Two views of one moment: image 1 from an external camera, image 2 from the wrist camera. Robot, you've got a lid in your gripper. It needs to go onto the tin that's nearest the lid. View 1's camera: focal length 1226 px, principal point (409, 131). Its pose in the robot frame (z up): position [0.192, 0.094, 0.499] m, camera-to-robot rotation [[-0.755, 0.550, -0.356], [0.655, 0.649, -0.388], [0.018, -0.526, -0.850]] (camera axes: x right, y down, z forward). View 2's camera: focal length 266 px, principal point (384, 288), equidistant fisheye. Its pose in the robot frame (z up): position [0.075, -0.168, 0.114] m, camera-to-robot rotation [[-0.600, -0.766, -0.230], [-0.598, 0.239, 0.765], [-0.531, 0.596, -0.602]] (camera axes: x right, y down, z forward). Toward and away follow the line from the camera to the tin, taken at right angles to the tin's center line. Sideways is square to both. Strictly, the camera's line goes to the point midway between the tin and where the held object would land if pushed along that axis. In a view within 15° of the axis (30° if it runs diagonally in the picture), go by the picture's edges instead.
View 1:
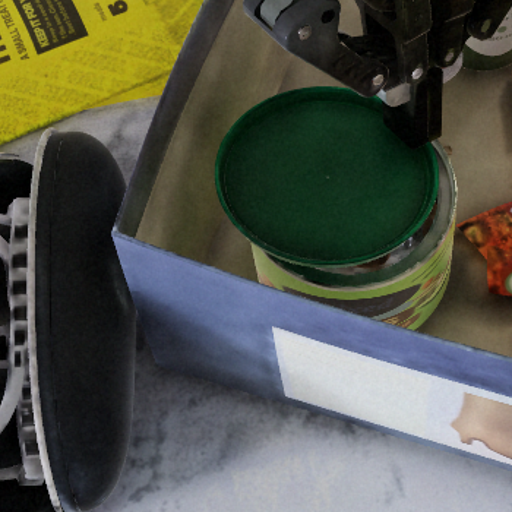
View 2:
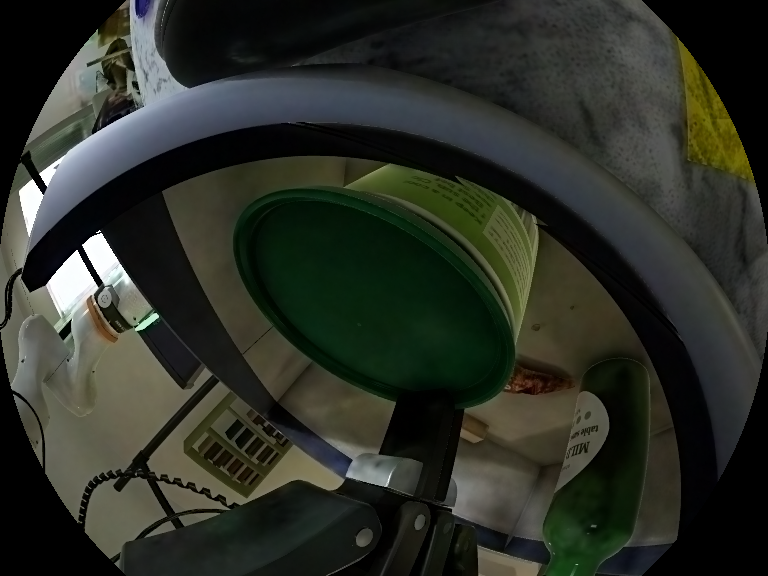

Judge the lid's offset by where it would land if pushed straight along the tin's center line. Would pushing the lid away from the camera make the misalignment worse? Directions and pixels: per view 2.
No
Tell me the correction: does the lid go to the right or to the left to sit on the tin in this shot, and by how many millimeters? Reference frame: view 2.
To the right, 5 millimeters
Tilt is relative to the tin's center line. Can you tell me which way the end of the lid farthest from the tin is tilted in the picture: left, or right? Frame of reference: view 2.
Right
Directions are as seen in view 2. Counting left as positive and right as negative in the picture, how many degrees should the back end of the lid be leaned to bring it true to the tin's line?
8°
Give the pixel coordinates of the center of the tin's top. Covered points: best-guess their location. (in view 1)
(350, 190)
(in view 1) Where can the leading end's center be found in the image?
(327, 178)
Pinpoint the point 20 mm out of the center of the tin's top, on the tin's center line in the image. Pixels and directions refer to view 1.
(349, 165)
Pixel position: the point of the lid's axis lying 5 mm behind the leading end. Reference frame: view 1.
(327, 171)
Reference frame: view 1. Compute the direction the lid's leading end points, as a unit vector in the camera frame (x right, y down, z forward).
[-0.09, 0.63, 0.77]
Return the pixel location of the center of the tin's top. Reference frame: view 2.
(382, 319)
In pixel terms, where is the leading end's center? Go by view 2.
(361, 321)
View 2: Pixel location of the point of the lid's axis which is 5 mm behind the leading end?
(352, 334)
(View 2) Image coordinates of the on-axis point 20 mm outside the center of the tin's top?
(346, 363)
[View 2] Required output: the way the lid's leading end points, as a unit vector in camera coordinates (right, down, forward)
[0.42, -0.68, 0.60]
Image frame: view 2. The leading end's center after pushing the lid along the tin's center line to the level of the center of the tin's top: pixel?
(379, 300)
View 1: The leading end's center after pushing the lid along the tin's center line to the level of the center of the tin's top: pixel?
(328, 191)
